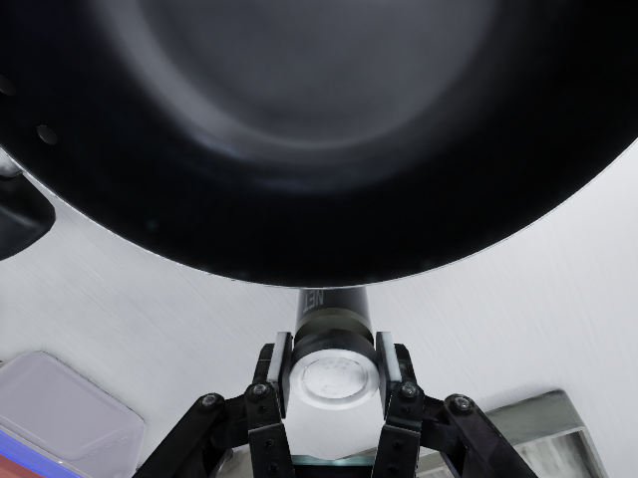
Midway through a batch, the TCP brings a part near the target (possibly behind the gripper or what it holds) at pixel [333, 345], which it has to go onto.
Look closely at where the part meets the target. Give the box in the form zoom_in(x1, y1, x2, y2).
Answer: zoom_in(270, 300, 410, 440)
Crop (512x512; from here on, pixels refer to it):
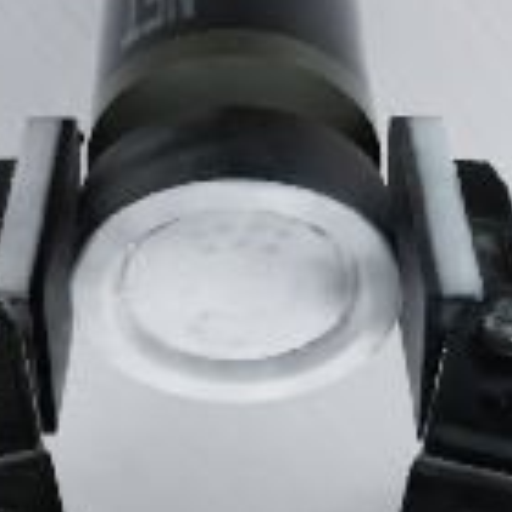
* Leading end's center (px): (233, 218)
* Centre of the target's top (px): (233, 167)
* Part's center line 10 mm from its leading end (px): (235, 282)
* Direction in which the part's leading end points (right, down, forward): [0.01, -0.54, 0.84]
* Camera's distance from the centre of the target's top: 21.3 cm
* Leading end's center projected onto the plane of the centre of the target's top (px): (233, 150)
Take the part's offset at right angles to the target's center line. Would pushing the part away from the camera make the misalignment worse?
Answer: No
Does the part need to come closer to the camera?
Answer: No.
